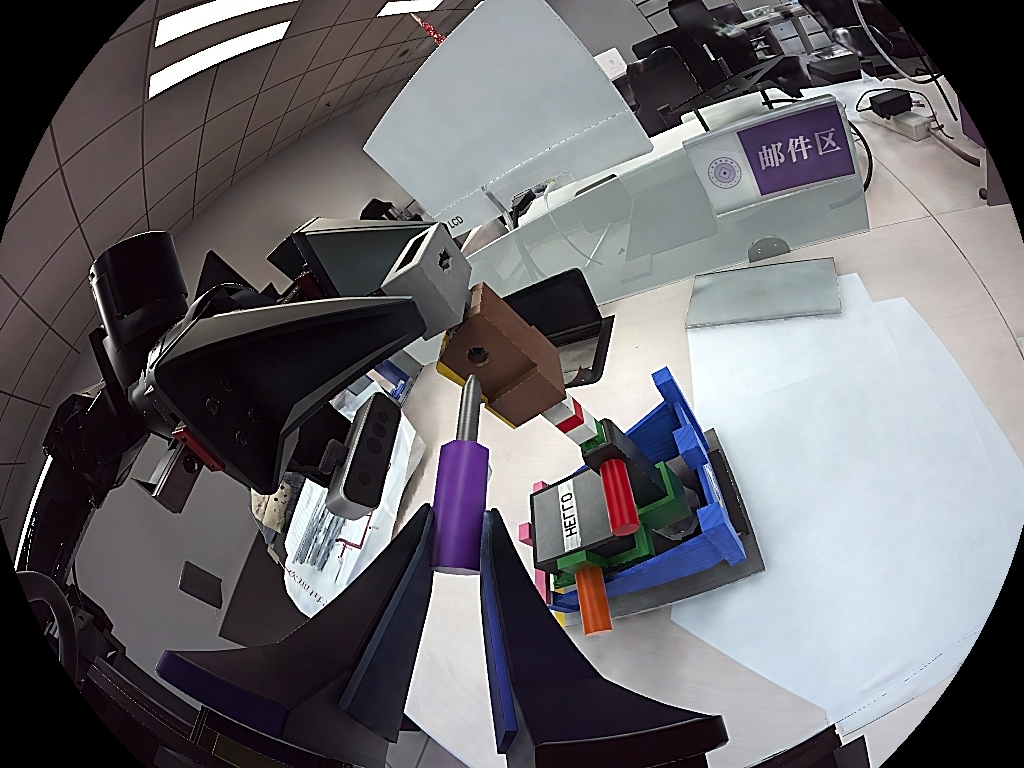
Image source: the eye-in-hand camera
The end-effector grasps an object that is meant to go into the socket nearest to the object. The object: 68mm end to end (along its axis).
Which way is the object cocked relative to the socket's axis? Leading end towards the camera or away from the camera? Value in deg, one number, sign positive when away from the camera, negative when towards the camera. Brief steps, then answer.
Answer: Leading end at [473, 377]
50 mm back along its center line: [459, 511]
If it were straight, that would be at [463, 499]
The difference has a component of 15.3 px away from the camera
At about 1.68 px/mm, that's 15.3 / 1.68 = 9.1 mm
Its rear end leans asin(9.1 / 50) = 10° that way, so its leading end points towards the camera
So: -10
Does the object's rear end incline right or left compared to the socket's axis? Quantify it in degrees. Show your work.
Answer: Leading end at [473, 377]
50 mm back along its center line: [459, 511]
If it were straight, that would be at [463, 499]
The difference has a component of 3.3 px left
At about 3.56 px/mm, that's 3.3 / 3.56 = 0.9 mm
Its rear end leans asin(0.9 / 50) = 1° that way, so its leading end points right
So: Left, 1°
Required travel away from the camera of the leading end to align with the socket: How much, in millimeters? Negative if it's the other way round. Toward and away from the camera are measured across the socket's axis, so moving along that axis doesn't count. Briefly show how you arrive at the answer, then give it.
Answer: Leading end at [473, 377], socket at [477, 356]
Gap along the axis ≈ 6.6 mm
Pushed straight in, it lands at [474, 365]
Its miss has a component of 9.4 px away from the camera
Scale that way ≈ 2.1 px/mm
Offset = 9.4 / 2.1 = 4.5 mm
So: -4.5
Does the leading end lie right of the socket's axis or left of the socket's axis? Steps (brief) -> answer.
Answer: Leading end at [473, 377], socket at [477, 356]
Gap along the axis ≈ 6.6 mm
Pushed straight in, it lands at [474, 365]
Its miss has a component of 2.2 px left
Scale that way ≈ 2.69 px/mm
Offset = 2.2 / 2.69 = 0.8 mm
So: Left
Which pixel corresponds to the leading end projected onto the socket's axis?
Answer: [476, 367]
